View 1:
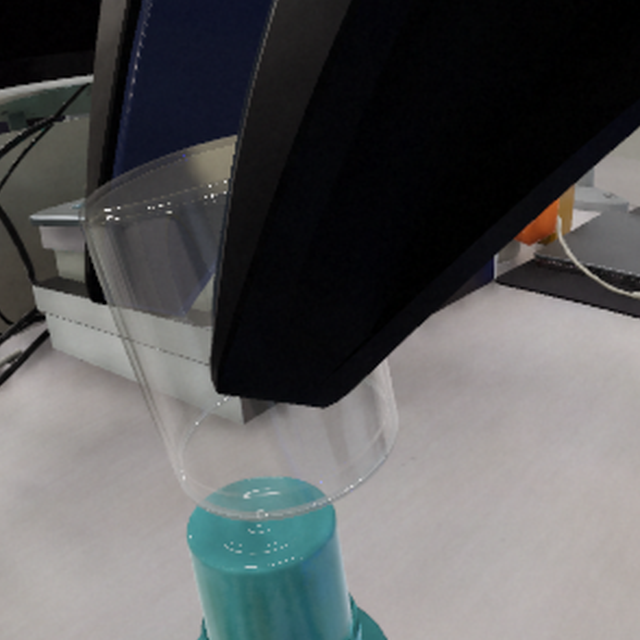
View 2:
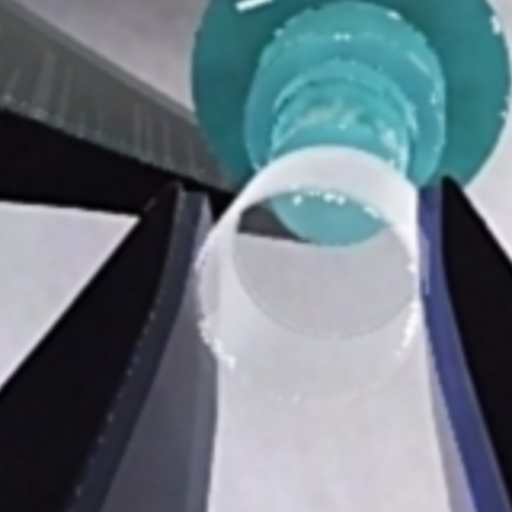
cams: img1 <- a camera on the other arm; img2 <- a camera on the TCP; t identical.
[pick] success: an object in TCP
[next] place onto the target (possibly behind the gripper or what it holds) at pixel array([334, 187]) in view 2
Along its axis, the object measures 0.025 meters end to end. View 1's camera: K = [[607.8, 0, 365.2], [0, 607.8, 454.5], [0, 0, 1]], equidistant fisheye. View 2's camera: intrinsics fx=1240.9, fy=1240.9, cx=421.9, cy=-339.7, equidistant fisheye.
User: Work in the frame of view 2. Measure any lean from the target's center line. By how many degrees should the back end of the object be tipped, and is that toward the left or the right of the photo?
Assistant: 3°, toward the right.

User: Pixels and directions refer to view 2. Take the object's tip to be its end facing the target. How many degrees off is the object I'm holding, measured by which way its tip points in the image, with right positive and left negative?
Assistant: 3°

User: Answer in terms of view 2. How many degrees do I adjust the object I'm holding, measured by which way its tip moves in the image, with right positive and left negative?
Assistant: -3°

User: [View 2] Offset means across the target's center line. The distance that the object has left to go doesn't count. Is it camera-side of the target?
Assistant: No.

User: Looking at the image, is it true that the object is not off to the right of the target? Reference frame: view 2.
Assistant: No

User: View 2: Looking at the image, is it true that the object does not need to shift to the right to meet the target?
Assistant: Yes

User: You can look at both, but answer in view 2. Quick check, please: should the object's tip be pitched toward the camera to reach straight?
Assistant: Yes

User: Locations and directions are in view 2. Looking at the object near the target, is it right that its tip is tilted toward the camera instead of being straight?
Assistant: No
